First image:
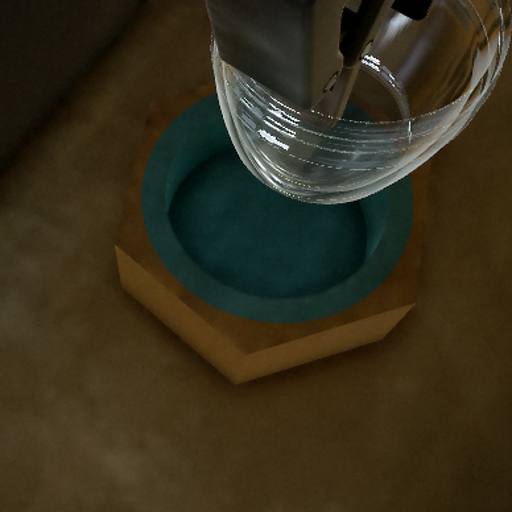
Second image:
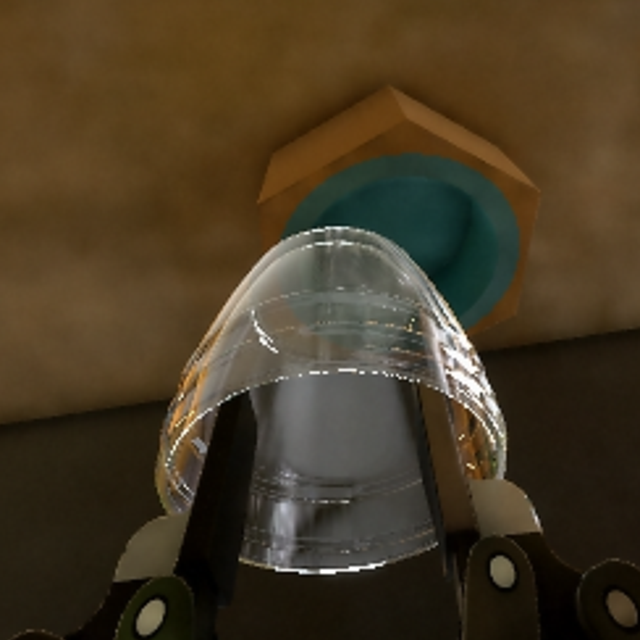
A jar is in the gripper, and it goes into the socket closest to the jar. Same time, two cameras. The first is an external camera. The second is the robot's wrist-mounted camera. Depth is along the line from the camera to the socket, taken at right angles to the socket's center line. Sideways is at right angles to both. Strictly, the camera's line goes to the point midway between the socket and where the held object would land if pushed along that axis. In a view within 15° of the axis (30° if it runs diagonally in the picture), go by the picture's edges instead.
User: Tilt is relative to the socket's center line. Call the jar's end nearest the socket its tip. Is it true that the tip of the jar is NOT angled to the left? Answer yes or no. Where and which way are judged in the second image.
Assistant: yes

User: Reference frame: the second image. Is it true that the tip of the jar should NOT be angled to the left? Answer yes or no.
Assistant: no

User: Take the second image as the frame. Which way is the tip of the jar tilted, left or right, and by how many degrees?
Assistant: Right, 2 degrees

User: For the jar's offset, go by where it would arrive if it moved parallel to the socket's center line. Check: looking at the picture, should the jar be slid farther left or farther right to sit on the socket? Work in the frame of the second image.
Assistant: Farther right

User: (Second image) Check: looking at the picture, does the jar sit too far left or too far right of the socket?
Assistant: Too far left
